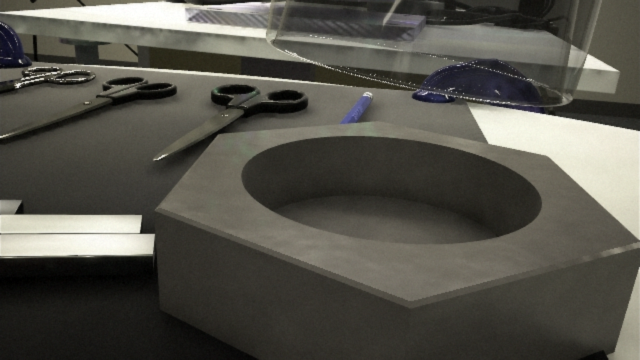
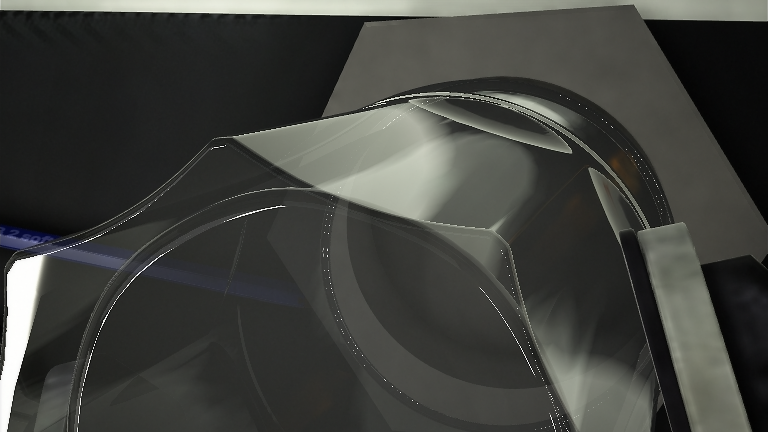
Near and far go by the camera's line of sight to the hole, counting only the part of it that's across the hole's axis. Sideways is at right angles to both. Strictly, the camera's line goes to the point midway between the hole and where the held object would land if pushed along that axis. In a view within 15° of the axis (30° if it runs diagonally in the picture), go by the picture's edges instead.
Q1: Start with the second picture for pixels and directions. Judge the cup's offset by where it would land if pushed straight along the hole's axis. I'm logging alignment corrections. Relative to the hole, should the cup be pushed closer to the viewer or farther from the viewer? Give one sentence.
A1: It should be pushed farther from the viewer.
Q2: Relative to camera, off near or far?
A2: Near
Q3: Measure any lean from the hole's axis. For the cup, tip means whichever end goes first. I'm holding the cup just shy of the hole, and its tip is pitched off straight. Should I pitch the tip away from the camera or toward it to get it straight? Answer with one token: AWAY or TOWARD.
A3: TOWARD
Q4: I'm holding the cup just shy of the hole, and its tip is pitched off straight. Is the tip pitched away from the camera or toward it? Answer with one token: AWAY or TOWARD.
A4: AWAY
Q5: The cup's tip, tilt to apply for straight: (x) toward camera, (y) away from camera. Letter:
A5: x
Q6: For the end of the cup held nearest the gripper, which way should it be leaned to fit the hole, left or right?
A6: right
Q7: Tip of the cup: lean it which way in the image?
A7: Left
